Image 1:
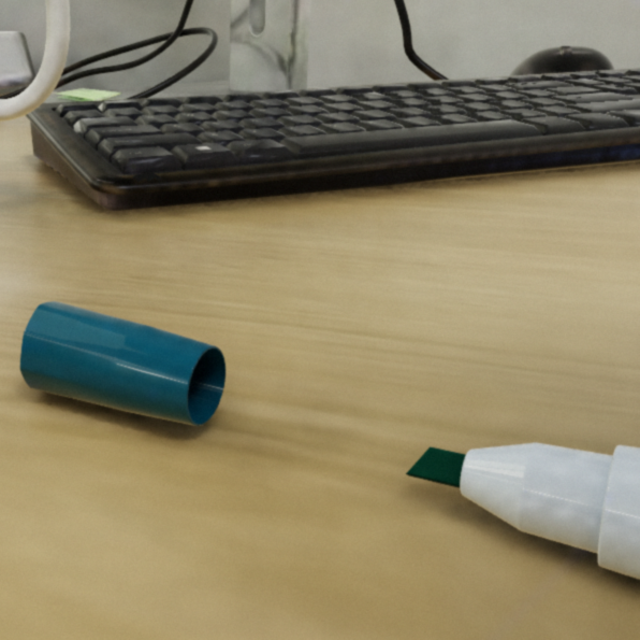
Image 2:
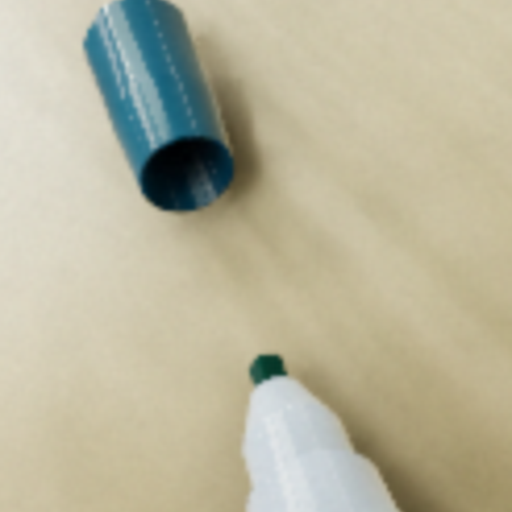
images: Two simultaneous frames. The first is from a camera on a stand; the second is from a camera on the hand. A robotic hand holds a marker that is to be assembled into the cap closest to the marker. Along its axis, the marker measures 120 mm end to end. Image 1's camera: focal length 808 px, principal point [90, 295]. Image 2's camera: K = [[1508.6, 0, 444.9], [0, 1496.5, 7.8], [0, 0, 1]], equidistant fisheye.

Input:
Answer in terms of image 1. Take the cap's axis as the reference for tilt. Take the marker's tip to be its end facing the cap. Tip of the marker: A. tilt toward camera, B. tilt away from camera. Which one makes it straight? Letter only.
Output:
A

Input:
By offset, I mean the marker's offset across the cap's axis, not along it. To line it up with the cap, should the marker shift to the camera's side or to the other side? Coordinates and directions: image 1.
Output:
the camera's side

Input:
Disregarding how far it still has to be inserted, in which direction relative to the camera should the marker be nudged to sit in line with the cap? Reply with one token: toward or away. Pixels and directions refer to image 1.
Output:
toward

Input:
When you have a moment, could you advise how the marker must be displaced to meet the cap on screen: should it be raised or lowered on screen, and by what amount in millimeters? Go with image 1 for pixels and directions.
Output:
Raised, 3.9 mm

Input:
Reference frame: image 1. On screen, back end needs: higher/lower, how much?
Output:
Lower, 2°
